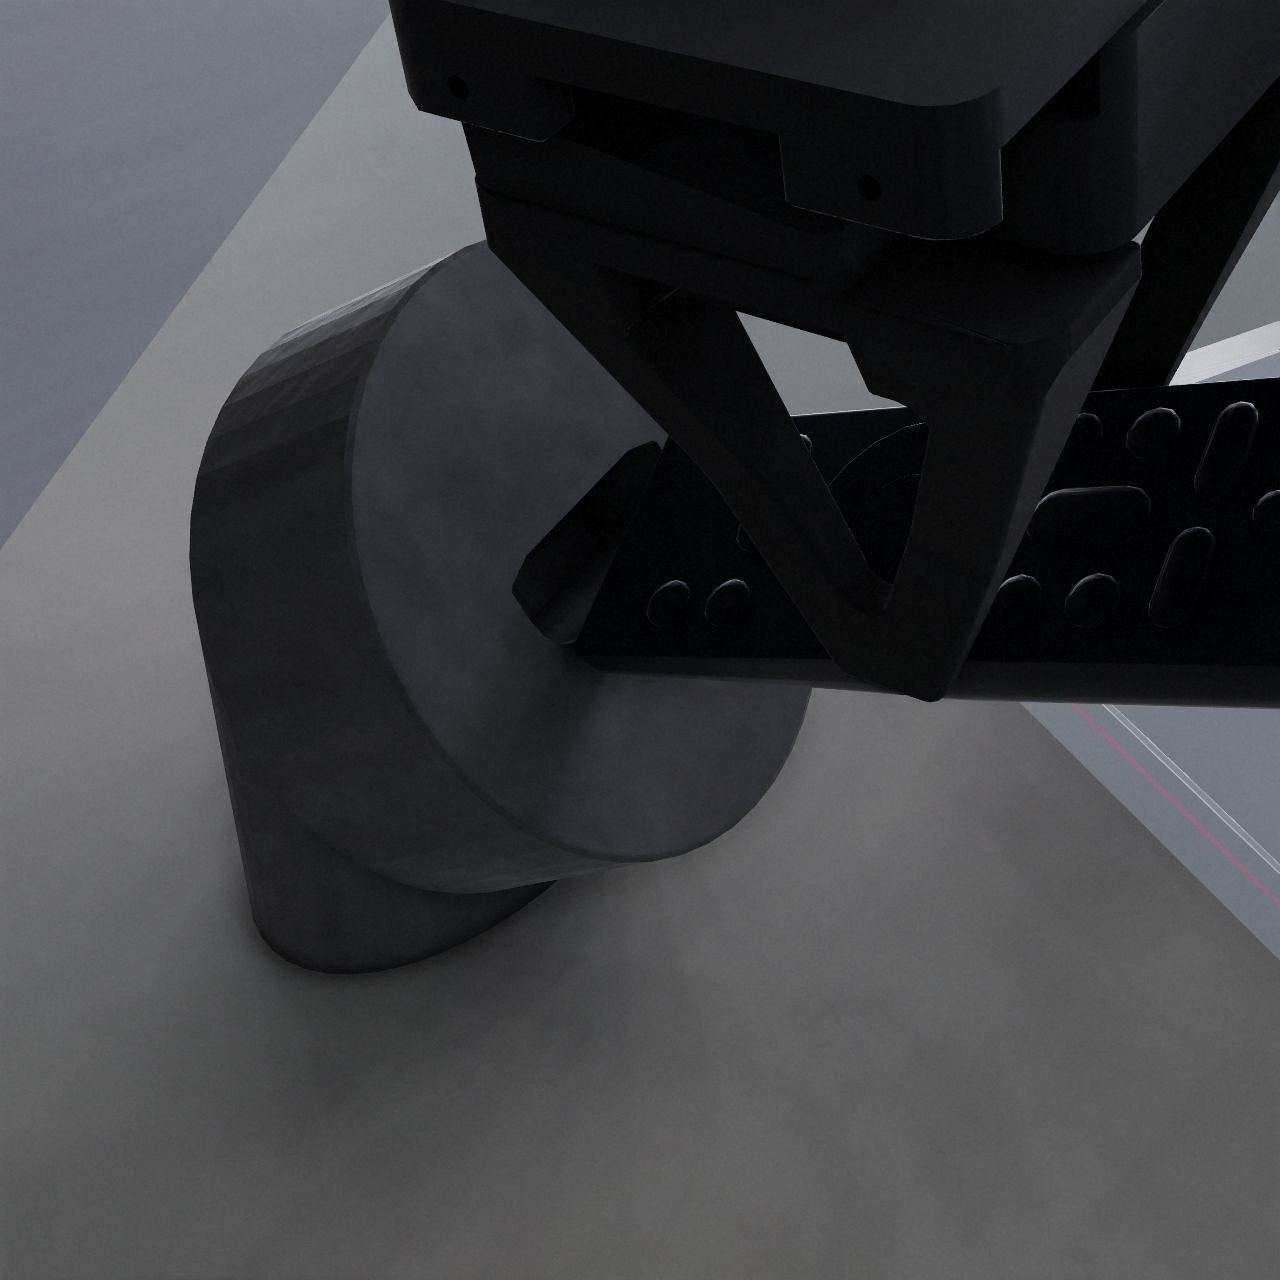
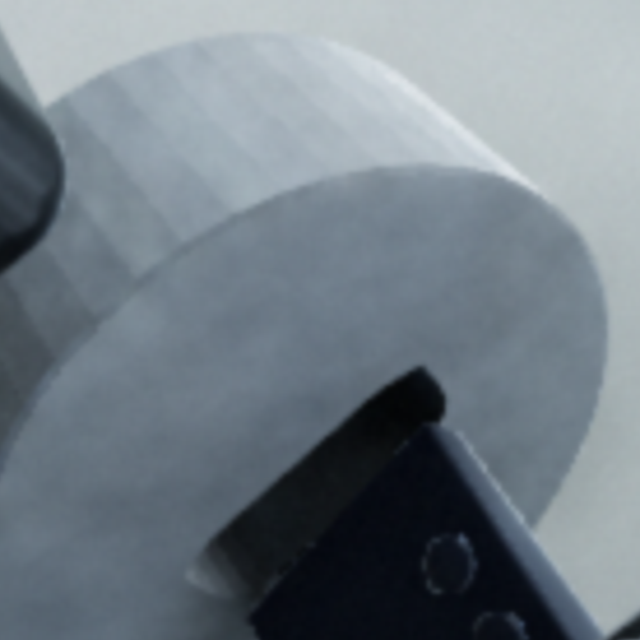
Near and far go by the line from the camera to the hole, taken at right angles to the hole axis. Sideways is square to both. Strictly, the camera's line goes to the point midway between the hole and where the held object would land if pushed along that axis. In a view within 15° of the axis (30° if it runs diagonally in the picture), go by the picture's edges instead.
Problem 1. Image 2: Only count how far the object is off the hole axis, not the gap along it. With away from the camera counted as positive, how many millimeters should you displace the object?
-3.1 mm
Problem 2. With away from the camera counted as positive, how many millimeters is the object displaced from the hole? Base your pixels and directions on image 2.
3.1 mm
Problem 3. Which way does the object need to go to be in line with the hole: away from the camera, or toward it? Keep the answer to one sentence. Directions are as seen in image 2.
It needs to go toward the camera.
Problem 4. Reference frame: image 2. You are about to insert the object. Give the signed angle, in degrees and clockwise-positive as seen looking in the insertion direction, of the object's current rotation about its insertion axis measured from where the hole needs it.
-23°
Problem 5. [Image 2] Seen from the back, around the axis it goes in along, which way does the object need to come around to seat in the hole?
Clockwise
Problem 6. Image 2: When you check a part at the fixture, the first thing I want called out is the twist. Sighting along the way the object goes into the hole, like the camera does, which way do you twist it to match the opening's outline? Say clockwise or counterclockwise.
clockwise
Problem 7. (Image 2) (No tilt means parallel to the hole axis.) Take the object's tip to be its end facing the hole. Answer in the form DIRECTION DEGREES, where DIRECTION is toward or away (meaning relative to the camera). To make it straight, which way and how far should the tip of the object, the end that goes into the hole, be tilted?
away 10
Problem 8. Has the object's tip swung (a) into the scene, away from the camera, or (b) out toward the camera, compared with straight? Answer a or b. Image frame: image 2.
b
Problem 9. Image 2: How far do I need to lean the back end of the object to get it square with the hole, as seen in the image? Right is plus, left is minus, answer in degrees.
6°
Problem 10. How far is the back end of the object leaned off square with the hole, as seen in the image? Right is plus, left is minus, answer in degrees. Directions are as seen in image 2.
-6°
